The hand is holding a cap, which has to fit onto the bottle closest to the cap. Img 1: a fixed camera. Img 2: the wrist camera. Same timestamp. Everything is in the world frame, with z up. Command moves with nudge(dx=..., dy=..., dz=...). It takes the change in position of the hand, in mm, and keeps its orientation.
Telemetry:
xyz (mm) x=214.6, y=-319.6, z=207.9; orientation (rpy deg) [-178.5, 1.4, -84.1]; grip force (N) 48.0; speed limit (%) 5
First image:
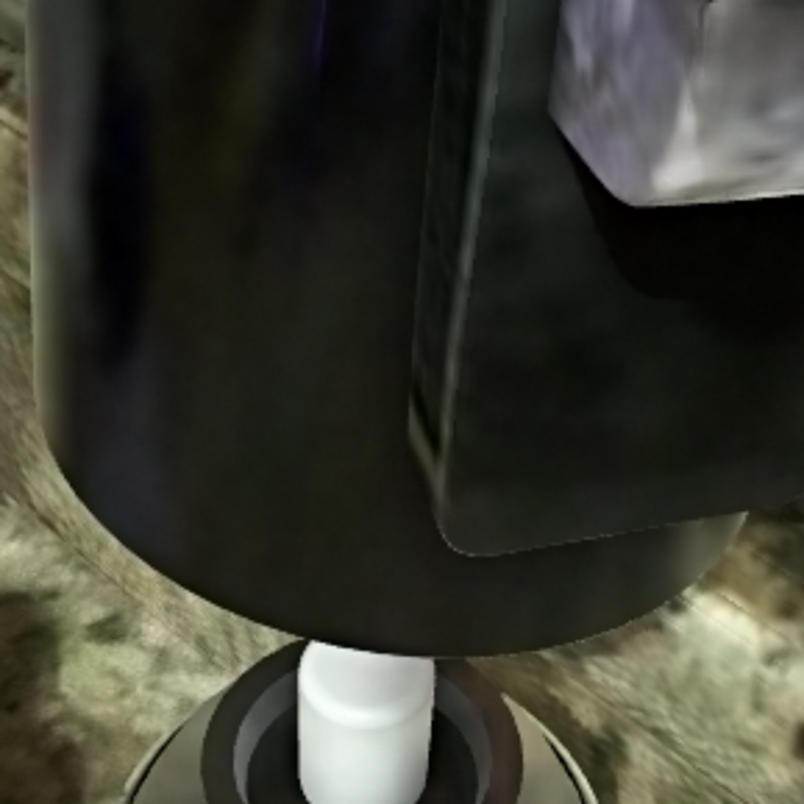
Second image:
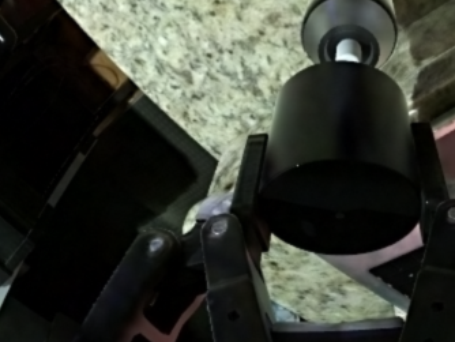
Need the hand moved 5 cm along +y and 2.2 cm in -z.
nudge(dx=0.0, dy=50.0, dz=-22.0)

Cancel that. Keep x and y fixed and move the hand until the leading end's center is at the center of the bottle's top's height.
nudge(dx=0.0, dy=0.0, dz=-35.7)

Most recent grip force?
48.0 N
